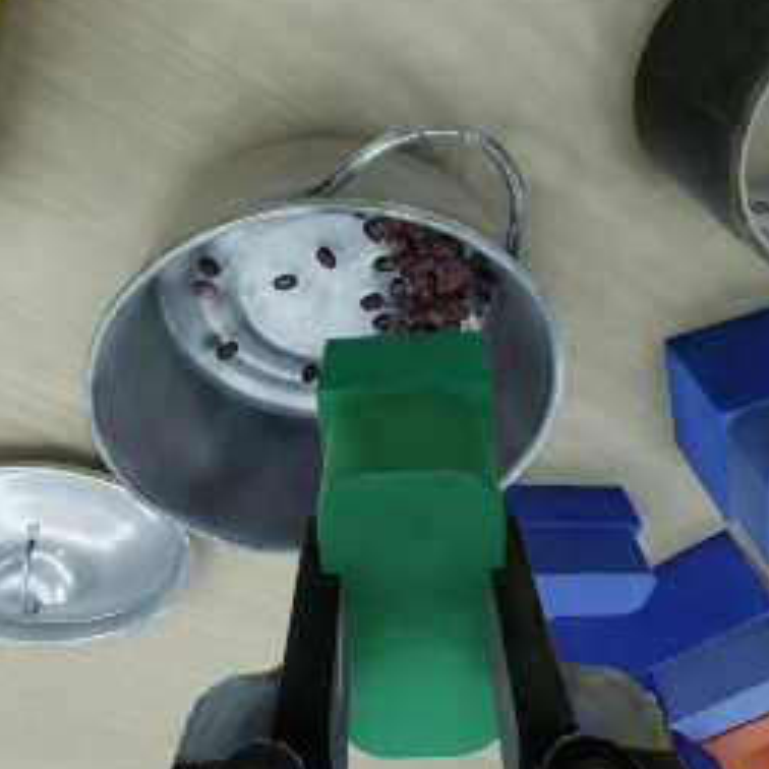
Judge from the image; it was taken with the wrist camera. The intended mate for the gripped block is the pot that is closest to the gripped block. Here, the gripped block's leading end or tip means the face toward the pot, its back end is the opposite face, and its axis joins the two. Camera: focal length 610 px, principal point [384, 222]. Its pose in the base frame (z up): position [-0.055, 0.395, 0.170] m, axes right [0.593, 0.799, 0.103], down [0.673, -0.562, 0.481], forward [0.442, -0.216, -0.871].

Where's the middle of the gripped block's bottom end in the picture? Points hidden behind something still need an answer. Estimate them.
[409, 462]
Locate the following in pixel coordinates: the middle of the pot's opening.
[334, 413]
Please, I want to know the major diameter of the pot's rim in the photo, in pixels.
465 px
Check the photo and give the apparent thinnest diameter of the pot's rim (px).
336 px
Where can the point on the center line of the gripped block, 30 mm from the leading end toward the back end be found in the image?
[415, 581]
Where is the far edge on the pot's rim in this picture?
[353, 551]
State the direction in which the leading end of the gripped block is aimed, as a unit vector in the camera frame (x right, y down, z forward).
[0.00, -0.31, 0.95]
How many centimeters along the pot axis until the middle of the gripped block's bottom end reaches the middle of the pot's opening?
2.34 cm
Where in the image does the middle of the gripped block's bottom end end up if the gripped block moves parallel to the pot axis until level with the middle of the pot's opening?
[396, 386]
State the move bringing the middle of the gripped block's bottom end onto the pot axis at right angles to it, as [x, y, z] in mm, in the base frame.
[-3.3, -17.3, 0.0]
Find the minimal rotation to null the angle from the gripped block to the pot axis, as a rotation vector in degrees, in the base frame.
[2, 13, 0]
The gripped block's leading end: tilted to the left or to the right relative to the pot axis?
right
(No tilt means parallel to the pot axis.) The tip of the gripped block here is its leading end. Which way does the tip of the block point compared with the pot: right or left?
Right
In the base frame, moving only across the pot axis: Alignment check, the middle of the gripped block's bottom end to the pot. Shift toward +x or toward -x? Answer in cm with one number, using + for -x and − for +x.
0.33
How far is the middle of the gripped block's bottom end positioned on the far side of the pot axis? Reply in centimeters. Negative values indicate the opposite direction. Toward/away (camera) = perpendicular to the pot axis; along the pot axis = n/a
-0.67
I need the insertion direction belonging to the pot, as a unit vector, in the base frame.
[0.00, 0.00, -1.00]
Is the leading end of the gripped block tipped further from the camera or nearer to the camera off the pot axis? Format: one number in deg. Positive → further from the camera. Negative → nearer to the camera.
12
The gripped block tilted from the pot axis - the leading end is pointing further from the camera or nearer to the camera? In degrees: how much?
further, 12°
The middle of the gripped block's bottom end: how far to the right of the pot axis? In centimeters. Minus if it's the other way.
1.63
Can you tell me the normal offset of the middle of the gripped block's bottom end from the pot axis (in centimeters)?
1.76 cm
